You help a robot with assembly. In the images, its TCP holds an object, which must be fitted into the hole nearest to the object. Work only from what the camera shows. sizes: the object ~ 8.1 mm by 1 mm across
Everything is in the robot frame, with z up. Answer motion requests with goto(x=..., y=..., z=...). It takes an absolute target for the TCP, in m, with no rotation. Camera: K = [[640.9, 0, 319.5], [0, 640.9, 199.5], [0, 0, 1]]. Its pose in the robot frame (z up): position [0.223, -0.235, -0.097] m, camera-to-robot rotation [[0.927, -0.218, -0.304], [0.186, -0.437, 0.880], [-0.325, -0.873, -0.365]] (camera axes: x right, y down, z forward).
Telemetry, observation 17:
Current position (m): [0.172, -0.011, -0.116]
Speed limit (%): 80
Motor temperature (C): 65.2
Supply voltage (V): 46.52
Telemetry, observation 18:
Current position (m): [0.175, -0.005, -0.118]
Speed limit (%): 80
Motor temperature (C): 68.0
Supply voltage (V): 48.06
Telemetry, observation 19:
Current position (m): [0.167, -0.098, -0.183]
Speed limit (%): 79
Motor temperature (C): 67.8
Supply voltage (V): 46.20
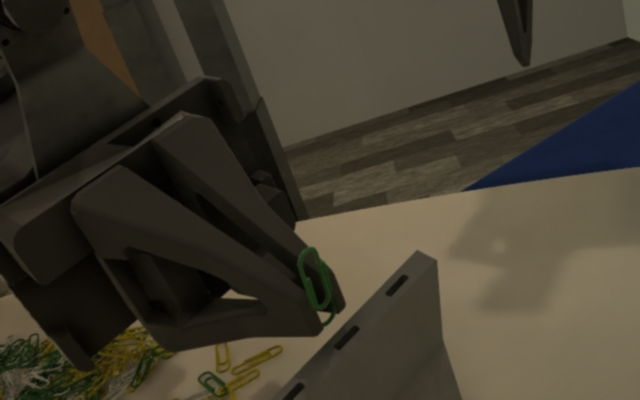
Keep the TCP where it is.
goto(x=0.167, y=-0.098, z=-0.183)
